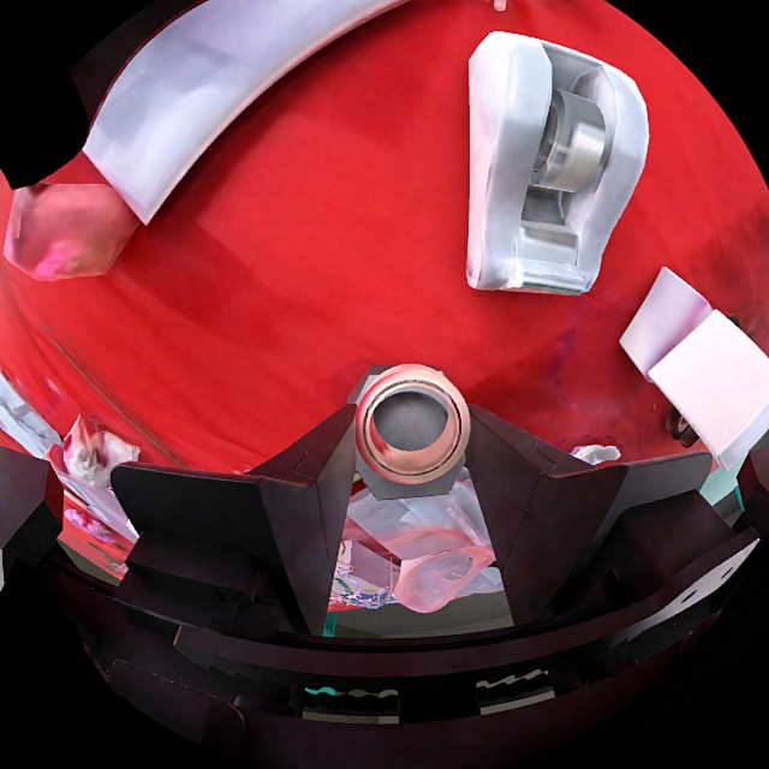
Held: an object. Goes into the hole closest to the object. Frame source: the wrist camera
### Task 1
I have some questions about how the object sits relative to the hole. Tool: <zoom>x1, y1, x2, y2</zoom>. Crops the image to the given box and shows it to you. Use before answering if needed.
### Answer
<zoom>340, 290, 580, 530</zoom>
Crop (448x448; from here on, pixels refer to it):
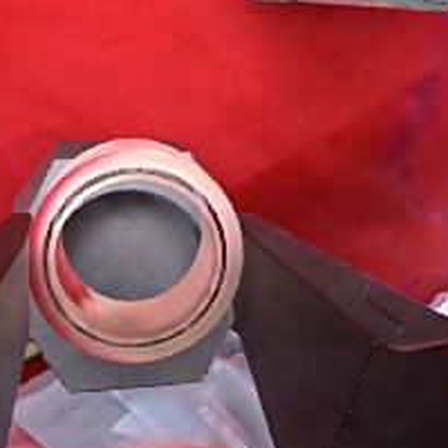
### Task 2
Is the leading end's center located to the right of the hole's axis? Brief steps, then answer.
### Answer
Leading end at (132, 233), hole at (130, 273)
Gap along the axis ≈ 18.4 mm
Pushed straight in, it lands at (123, 231)
Its miss has a component of 6.9 px to the left
Scale that way ≈ 4.5 px/mm
Offset = 6.9 / 4.5 = 1.5 mm
Answer: no
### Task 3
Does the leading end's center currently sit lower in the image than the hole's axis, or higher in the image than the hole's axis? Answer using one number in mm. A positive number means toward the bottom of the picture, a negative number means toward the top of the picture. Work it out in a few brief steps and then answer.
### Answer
Leading end at (132, 233), hole at (130, 273)
Gap along the axis ≈ 18.4 mm
Pushed straight in, it lands at (123, 231)
Its miss has a component of 41.9 px toward the top of the picture
Scale that way ≈ 4.5 px/mm
Offset = 41.9 / 4.5 = 9.3 mm
Answer: -9.3
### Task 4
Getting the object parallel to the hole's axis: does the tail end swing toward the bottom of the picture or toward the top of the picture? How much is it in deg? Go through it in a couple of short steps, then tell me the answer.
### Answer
Leading end at (132, 233)
10 mm back along its center line: (134, 248)
If it were straight, that would be at (138, 235)
The difference has a component of 13.1 px toward the bottom of the picture
At about 5.7 px/mm, that's 13.1 / 5.7 = 2.3 mm
Its tail end leans asin(2.3 / 10) = 13° that way, so its leading end points toward the top of the picture
Answer: up, 13°
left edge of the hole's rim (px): (45, 273)
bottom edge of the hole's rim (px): (129, 356)
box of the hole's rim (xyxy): [46, 188, 211, 356]
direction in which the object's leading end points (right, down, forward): [0.04, -0.16, 0.99]
